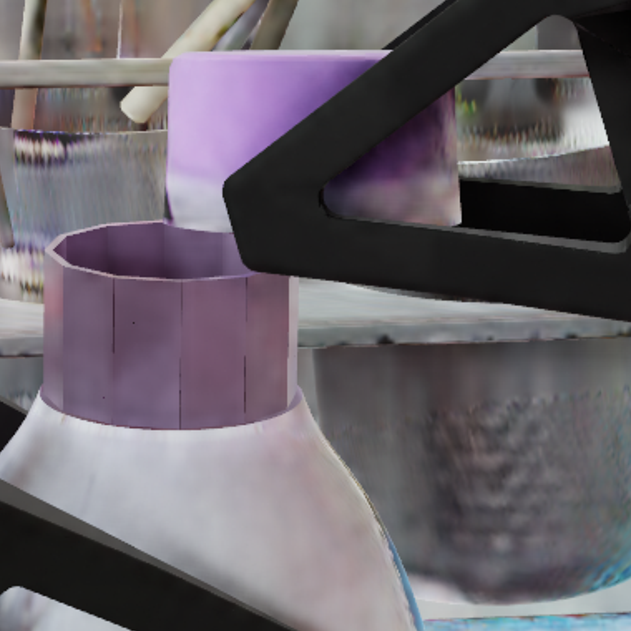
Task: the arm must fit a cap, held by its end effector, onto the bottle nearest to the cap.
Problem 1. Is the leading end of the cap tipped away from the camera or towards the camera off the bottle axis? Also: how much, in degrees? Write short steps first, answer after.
If it were straight, the cap would be seen about 77° from end-on
It's seen about 85° from end-on
Its tail end leans 85 - 77 = 8° away from the camera, so its leading end points towards the camera
Answer: 8° towards
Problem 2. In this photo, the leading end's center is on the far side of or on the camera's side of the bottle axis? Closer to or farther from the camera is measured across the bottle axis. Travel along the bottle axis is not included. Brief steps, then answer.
Leading end at (311, 224), bottle at (172, 248)
Gap along the axis ≈ 6.2 mm
Pushed straight on, it lands at (311, 260)
Its miss has a component of 10.1 px towards the camera
Scale that way ≈ 1.48 px/mm
Offset = 10.1 / 1.48 = 6.8 mm
Answer: Camera's side
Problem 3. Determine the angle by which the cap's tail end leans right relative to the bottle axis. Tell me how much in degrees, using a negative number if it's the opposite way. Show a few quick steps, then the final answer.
Leading end at (311, 224)
20 mm back along its center line: (311, 102)
If it were straight, that would be at (314, 104)
The difference has a component of 2.2 px left
At about 6.13 px/mm, that's 2.2 / 6.13 = 0.4 mm
Its tail end leans asin(0.4 / 20) = 1° that way, so its leading end points right
Answer: -1
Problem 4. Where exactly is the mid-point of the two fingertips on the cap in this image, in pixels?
(253, 203)
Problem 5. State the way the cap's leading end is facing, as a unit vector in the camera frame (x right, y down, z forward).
[0.00, 1.00, 0.04]
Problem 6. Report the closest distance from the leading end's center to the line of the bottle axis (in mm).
24.0
